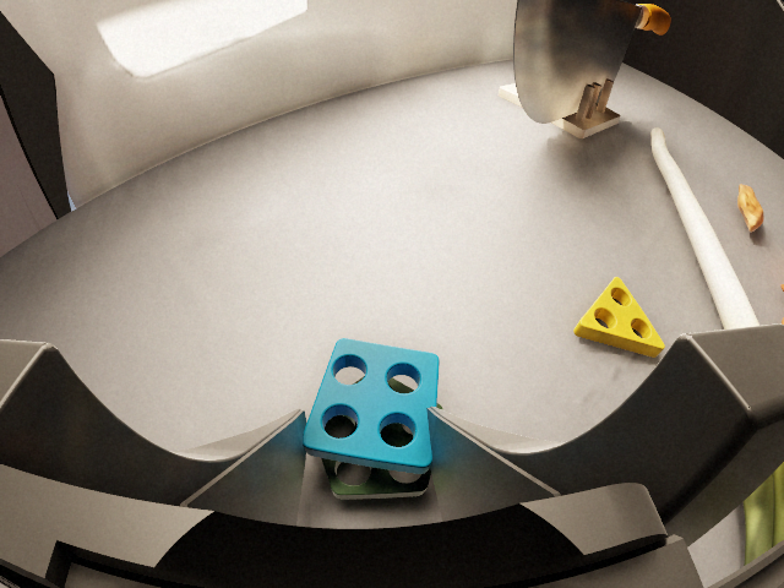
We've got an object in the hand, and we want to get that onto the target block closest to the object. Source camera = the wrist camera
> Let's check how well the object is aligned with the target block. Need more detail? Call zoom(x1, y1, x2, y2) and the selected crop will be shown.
zoom(240, 298, 530, 588)
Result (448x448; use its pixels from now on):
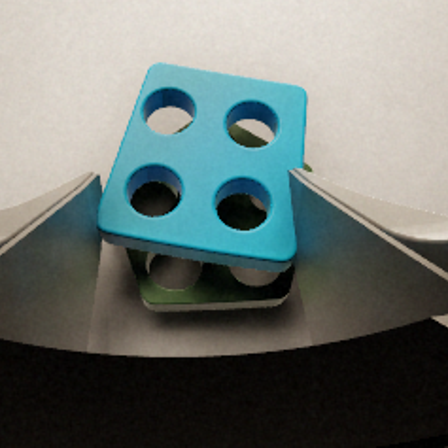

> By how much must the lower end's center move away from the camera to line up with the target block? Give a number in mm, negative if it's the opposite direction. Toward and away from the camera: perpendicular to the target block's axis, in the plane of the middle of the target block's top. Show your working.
Lower end at (209, 170), target block at (212, 209)
Gap along the axis ≈ 5.6 mm
Pushed straight on, it lands at (208, 179)
Its miss has a component of 29.9 px away from the camera
Scale that way ≈ 3.85 px/mm
Offset = 29.9 / 3.85 = 7.8 mm
Answer: -7.8

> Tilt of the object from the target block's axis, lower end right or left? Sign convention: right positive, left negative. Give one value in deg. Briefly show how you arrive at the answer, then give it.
Lower end at (209, 170)
10 mm back along its center line: (210, 151)
If it were straight, that would be at (210, 151)
The difference has a component of 0.6 px left
At about 4.59 px/mm, that's 0.6 / 4.59 = 0.1 mm
Its back end leans asin(0.1 / 10) = 1° that way, so its lower end points right
Answer: 1

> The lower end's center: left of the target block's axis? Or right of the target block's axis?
left

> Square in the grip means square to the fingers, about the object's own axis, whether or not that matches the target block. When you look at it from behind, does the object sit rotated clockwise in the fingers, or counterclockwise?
clockwise

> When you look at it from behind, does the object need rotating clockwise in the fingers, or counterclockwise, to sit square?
counterclockwise
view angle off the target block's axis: 21°
